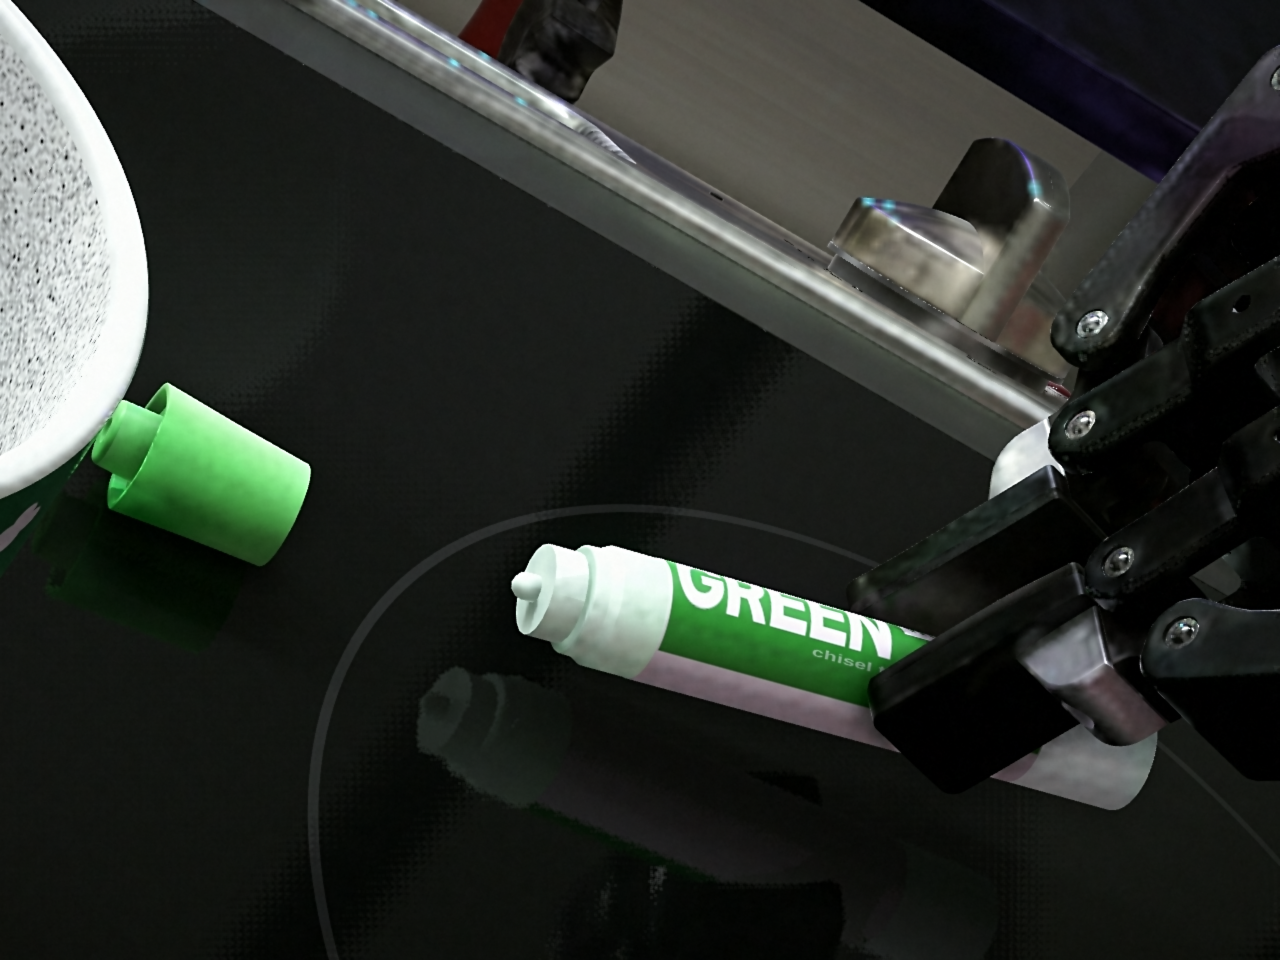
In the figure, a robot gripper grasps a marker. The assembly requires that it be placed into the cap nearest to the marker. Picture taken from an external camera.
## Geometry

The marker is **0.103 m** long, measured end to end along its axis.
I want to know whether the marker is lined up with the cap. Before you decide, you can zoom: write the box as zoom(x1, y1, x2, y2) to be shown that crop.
zoom(100, 230, 760, 890)
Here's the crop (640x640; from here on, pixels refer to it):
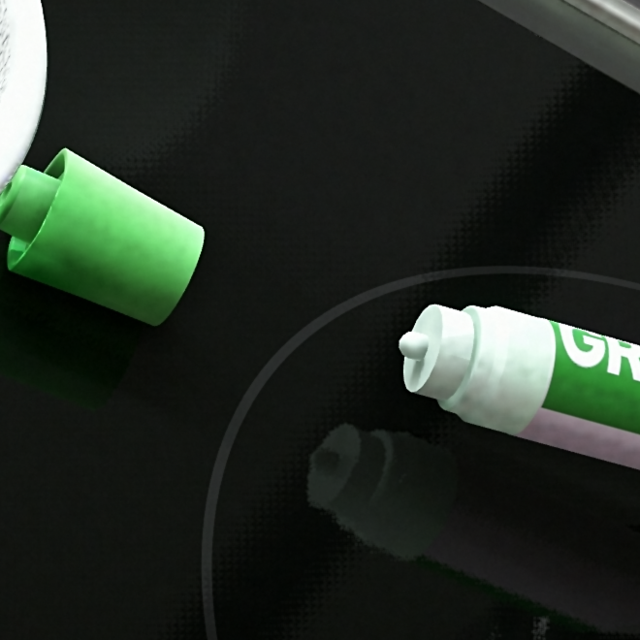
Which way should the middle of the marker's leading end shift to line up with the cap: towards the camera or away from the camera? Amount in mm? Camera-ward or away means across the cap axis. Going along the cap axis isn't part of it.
towards, 1 mm
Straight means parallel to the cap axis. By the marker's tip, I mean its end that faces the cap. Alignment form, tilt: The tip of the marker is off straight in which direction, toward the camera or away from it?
The tip is off straight by 4.5° toward the camera.
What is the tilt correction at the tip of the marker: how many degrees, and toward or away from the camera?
4.5° away from the camera
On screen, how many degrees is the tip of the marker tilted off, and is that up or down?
9.6°, down
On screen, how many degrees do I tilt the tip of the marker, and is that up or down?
9.6°, up
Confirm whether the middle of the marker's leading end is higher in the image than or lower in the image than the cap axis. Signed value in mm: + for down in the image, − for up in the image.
-5
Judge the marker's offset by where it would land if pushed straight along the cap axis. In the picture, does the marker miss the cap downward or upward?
It misses upward in the picture.
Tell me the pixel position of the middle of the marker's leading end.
[400, 341]
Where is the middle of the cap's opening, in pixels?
[177, 276]
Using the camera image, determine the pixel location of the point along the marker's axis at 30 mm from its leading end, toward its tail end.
[580, 391]
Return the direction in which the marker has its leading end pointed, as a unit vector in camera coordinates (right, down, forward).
[-0.89, -0.26, -0.37]
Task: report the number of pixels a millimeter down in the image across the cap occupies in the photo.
6.9
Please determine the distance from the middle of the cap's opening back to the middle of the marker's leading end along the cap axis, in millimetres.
35 mm
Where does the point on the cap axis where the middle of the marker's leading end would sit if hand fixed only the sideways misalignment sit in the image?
[385, 376]
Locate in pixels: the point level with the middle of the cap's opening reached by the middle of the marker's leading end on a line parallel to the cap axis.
[193, 241]
